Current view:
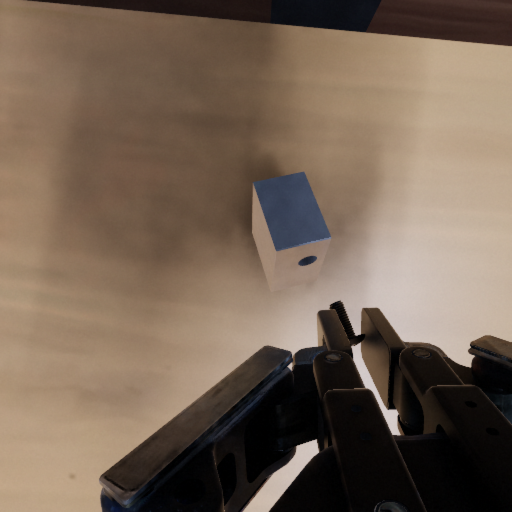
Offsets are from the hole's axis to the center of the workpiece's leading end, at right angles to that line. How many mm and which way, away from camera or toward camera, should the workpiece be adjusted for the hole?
2.1 mm toward the camera.
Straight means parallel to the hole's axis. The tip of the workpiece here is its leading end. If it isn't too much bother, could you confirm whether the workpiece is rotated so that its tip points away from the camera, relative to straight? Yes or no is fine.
No
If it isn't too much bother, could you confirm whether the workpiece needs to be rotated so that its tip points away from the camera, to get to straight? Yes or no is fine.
Yes
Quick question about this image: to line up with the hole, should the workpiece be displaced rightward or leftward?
It should be displaced leftward.
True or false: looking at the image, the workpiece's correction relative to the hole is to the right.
False
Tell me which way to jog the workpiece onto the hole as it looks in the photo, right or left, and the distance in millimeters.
Left, 4.5 millimeters
